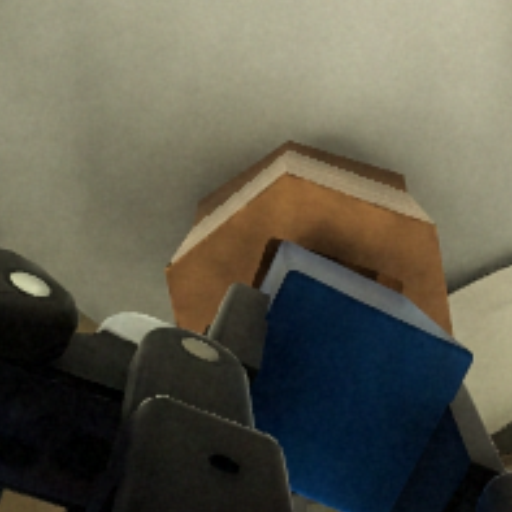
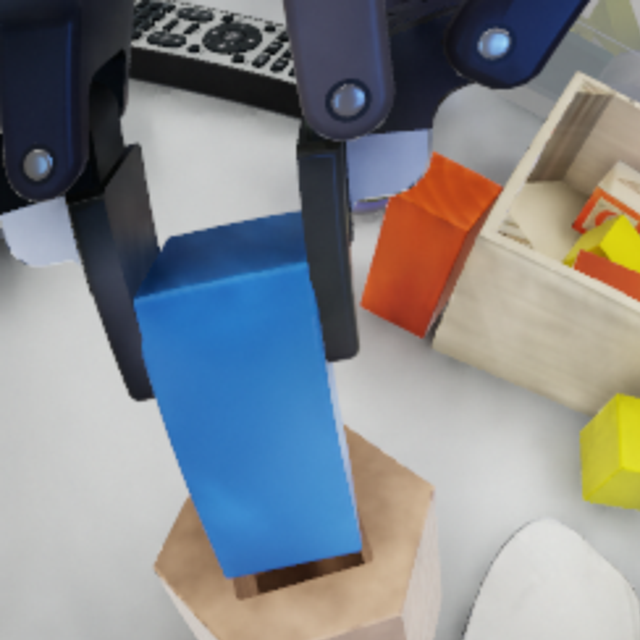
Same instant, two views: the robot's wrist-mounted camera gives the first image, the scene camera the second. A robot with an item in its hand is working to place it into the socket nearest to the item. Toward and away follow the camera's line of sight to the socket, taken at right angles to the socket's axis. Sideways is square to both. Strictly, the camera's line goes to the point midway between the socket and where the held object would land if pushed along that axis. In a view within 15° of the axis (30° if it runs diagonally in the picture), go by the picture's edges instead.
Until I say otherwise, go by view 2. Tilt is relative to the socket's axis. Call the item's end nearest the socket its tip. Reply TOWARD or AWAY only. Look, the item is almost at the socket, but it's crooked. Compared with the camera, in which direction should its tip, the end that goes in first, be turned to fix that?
AWAY
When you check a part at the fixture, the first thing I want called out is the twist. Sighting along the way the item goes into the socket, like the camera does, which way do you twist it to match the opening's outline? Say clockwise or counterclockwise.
counterclockwise
